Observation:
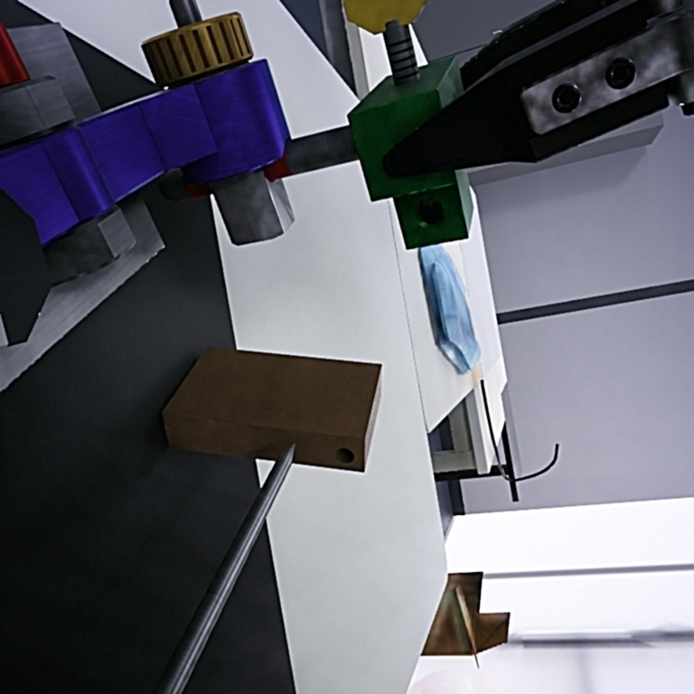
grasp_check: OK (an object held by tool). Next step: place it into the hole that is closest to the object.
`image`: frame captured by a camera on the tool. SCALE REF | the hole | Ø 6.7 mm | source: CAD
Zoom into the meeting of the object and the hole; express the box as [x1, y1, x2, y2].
[190, 350, 370, 530]
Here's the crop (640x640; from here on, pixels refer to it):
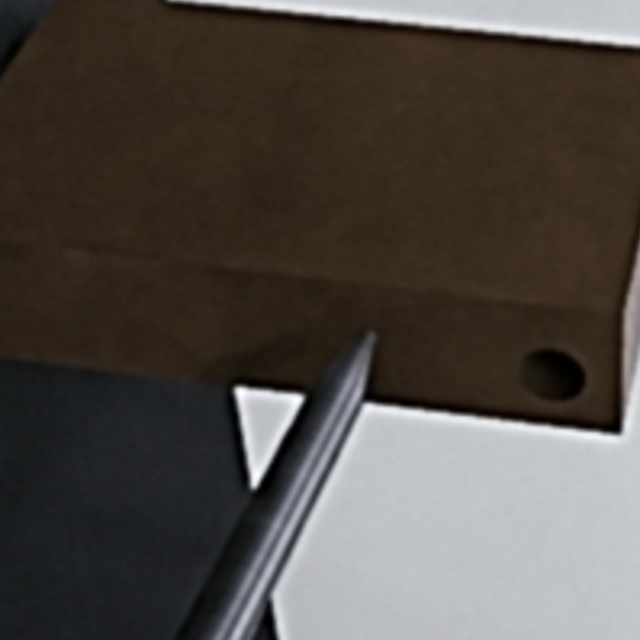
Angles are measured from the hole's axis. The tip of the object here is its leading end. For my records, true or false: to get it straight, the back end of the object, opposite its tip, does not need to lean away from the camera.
False
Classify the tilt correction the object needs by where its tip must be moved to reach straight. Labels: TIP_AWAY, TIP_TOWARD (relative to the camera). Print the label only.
TIP_TOWARD
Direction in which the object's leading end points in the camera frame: [0.18, -0.38, 0.91]
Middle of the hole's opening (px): (551, 375)
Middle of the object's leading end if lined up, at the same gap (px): (536, 432)
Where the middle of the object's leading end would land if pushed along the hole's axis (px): (389, 279)
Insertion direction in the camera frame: [0.18, -0.53, 0.83]
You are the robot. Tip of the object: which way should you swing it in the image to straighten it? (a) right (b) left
b
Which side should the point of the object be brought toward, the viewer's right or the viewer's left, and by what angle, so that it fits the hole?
The viewer's left, 3.1°
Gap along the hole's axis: 7.8 mm
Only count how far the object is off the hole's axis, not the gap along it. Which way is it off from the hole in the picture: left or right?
Left
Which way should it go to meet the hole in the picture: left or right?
Right
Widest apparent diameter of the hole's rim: 70 px
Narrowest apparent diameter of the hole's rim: 51 px
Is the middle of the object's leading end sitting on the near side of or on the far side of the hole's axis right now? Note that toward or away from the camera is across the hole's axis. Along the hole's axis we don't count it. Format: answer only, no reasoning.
Near side
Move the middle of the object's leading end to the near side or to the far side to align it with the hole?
Far side
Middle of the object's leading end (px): (368, 334)
